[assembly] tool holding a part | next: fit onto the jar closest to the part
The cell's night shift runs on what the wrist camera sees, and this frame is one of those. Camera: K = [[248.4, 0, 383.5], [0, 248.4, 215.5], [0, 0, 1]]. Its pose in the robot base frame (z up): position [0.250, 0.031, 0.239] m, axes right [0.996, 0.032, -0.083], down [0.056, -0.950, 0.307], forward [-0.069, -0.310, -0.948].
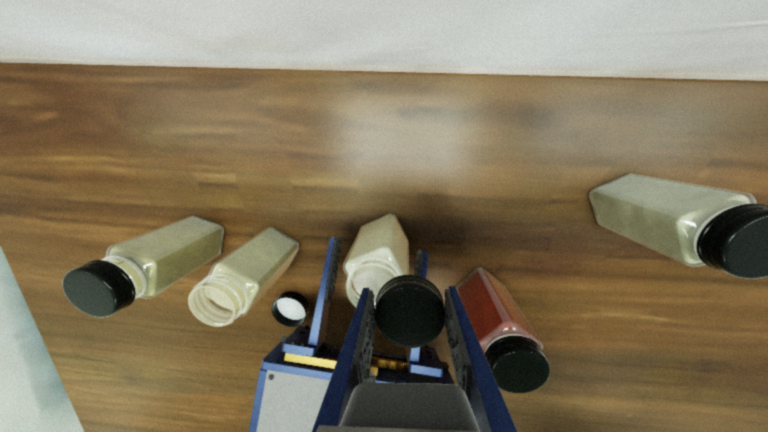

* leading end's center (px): [409, 305]
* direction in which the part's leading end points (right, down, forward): [0.08, -0.19, 0.98]
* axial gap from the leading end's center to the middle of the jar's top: 10.5 mm
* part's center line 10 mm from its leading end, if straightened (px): [409, 317]
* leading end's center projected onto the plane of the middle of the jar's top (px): [409, 295]

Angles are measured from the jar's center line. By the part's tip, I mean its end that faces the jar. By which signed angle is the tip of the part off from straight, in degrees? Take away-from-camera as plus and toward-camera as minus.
+7°

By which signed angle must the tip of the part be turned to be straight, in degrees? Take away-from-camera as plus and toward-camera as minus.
-7°

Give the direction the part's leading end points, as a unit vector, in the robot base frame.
[0.00, -0.12, -0.99]

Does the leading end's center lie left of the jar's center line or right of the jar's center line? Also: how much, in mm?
24.1 mm right

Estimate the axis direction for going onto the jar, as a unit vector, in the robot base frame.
[0.00, 0.00, -1.00]
